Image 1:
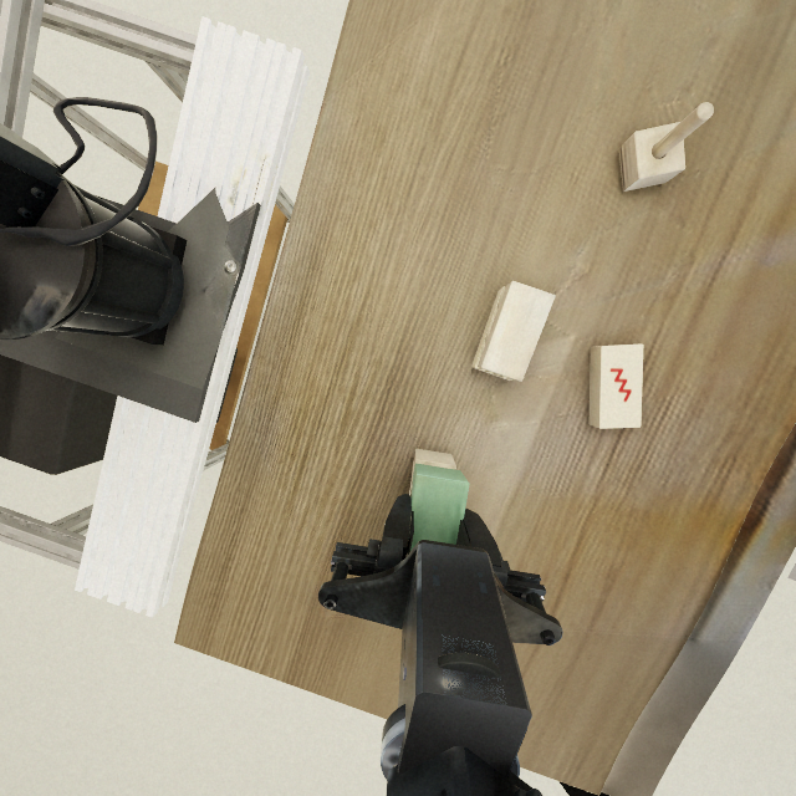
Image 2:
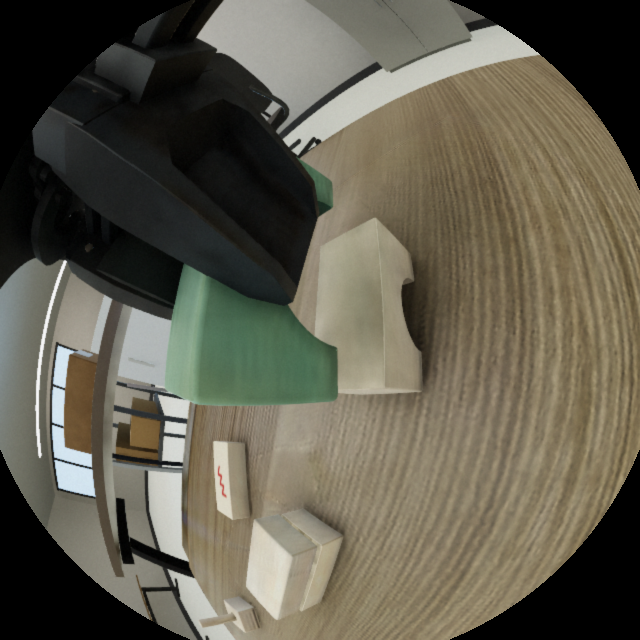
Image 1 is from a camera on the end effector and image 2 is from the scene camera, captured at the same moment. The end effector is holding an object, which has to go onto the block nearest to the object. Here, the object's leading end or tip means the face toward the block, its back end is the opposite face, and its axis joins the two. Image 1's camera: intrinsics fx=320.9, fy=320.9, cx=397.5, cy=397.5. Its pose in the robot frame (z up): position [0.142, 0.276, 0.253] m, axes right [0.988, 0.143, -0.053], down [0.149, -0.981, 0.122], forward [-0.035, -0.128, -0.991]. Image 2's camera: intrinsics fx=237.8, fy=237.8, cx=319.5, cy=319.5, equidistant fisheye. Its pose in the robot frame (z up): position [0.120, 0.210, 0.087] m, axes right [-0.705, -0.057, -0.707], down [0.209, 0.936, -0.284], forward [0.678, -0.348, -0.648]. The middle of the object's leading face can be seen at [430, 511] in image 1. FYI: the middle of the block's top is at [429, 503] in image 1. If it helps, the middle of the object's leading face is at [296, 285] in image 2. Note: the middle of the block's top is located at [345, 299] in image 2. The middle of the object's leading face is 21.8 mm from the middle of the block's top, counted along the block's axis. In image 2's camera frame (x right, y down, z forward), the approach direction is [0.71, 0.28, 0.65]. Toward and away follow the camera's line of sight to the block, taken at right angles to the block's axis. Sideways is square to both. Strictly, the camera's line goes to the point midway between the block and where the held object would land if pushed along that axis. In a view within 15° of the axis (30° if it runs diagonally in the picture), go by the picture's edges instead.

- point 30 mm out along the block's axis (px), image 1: [431, 524]
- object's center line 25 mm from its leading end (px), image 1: [433, 528]
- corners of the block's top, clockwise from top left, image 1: [415, 458], [457, 465], [442, 546], [402, 539]
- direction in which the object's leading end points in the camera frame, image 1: [0.03, -0.04, 1.00]
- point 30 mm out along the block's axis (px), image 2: [273, 261]
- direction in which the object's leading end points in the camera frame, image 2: [0.72, 0.20, 0.67]
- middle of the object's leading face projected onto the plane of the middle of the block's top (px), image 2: [346, 309]
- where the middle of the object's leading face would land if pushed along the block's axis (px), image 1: [429, 497]
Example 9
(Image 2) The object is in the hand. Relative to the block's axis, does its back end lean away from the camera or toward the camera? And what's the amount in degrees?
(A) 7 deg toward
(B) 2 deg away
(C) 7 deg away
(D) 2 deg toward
D
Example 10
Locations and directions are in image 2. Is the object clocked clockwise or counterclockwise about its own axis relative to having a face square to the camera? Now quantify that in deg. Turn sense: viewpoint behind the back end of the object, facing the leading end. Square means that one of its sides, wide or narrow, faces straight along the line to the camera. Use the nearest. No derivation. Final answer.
counterclockwise, 30 deg
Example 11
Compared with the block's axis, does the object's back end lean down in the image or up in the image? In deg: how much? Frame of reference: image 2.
down, 4 deg
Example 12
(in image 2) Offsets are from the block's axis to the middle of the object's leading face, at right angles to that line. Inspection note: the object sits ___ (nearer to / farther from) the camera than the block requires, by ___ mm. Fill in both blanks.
Nearer to, 3.1 mm
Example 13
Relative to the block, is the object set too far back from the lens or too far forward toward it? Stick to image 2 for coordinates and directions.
Too far forward toward the lens, 3.1 mm.
